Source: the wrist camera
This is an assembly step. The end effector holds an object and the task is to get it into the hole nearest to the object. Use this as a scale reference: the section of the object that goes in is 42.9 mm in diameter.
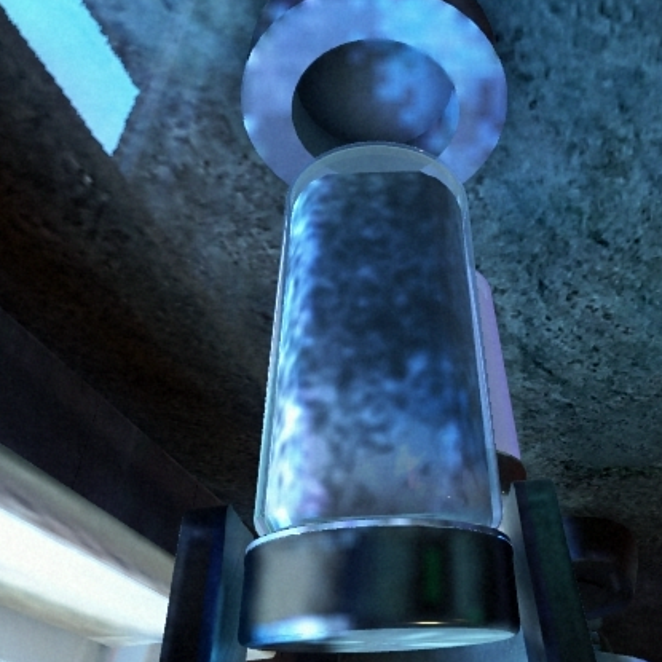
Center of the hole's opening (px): [376, 116]
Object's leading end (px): [377, 200]
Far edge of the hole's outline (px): [377, 180]
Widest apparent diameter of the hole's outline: 168 px
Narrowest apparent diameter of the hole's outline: 141 px
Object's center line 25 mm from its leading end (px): [378, 287]
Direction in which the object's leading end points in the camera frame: [-0.04, -0.82, 0.57]
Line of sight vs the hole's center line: 35°
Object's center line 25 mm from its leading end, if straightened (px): [379, 278]
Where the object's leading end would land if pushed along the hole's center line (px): [375, 126]
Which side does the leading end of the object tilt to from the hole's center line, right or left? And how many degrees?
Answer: 1° right
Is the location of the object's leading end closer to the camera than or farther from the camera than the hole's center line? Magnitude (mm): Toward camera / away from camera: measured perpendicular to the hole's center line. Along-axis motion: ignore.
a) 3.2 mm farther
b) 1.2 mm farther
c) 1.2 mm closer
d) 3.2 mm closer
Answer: a
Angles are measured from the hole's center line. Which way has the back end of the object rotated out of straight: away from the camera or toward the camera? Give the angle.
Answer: Away from the camera, 8°
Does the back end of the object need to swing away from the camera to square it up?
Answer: No
